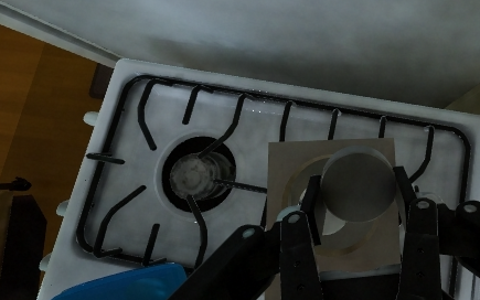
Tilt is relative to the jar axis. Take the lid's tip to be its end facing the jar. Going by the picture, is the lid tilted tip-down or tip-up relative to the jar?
tip-up

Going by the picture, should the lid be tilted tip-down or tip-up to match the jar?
tip-down

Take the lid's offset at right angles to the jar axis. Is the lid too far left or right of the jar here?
right

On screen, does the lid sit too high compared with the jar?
Yes

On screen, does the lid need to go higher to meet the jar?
No
